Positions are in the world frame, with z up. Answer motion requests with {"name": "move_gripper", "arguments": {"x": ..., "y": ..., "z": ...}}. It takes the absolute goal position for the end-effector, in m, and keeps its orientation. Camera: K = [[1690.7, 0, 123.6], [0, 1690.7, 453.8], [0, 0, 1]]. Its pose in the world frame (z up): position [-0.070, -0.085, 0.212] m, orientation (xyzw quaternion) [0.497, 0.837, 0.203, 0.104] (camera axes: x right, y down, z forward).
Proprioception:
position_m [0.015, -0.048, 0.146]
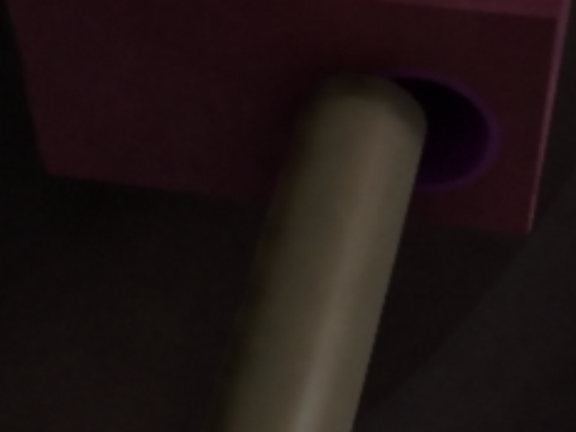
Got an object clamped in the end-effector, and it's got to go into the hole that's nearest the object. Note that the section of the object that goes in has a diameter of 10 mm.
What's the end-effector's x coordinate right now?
0.015
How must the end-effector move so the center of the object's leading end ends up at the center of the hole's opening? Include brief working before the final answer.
Now at [0.015, -0.048, 0.146]
Move by [-0.001, 0.004, 0.000]
x: 0.015 - 0.001 = 0.014
y: -0.048 + 0.004 = -0.044
z: 0.146 + 0.000 = 0.146
So: {"name": "move_gripper", "arguments": {"x": 0.014, "y": -0.044, "z": 0.146}}
